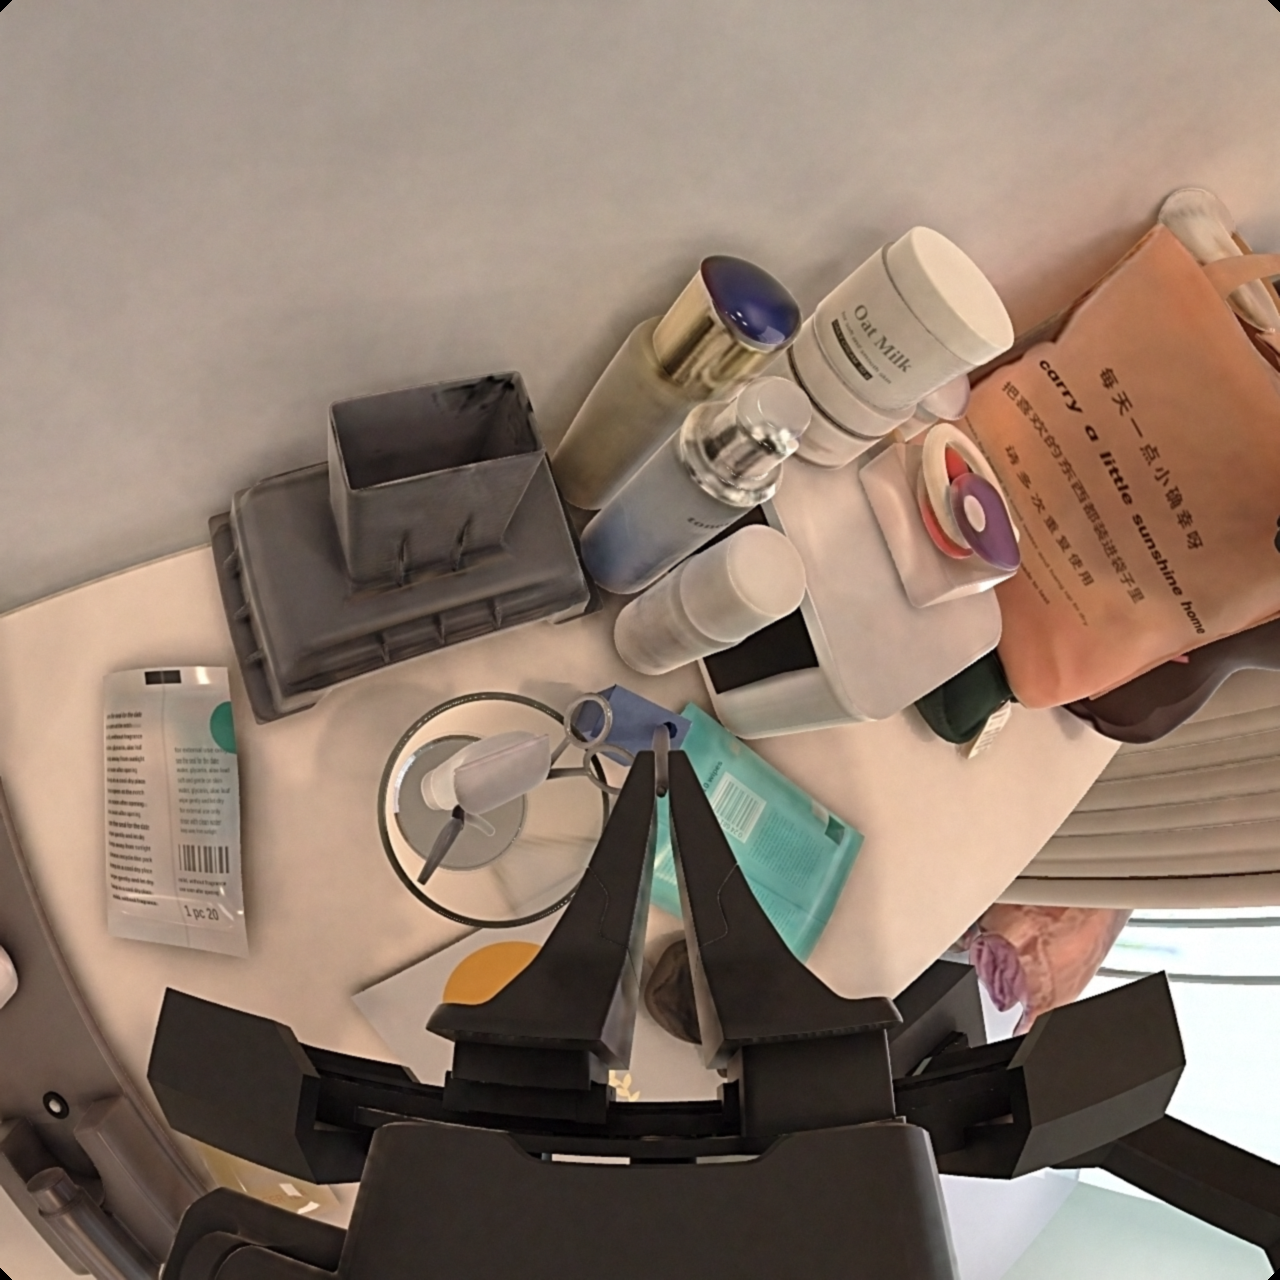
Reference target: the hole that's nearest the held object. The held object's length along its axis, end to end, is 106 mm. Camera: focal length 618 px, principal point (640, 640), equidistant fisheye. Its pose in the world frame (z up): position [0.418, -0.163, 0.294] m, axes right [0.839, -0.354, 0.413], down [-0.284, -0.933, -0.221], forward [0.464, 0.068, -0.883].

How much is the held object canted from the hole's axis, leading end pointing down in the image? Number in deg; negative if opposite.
-4

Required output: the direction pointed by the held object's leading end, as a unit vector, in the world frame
[0.49, 0.04, -0.87]

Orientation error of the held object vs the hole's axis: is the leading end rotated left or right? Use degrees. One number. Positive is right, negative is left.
4

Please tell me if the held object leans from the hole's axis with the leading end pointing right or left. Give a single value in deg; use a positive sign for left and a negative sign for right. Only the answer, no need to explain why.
-4

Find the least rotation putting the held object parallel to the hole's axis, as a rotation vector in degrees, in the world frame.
[-2, 5, -1]

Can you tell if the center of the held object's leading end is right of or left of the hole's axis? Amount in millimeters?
Left, 2.9 mm

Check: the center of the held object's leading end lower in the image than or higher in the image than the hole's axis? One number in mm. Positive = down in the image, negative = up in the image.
-0.1

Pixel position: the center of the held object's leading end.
(661, 730)

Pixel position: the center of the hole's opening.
(668, 730)

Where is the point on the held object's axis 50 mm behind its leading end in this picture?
(661, 752)

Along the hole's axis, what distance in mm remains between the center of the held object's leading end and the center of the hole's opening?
Unclear from nearly end-on: roughly 0 to 19 mm. A look from the side would help.

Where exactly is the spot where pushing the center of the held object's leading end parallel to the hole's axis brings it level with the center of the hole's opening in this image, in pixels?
(661, 730)

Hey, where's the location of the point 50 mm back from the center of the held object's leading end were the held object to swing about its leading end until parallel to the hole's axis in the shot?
(673, 740)
